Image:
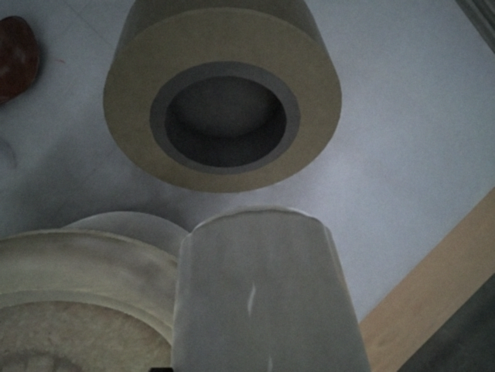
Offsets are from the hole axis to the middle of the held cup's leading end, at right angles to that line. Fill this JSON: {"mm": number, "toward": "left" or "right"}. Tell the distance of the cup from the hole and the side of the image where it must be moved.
{"mm": 10, "toward": "left"}
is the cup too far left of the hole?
no
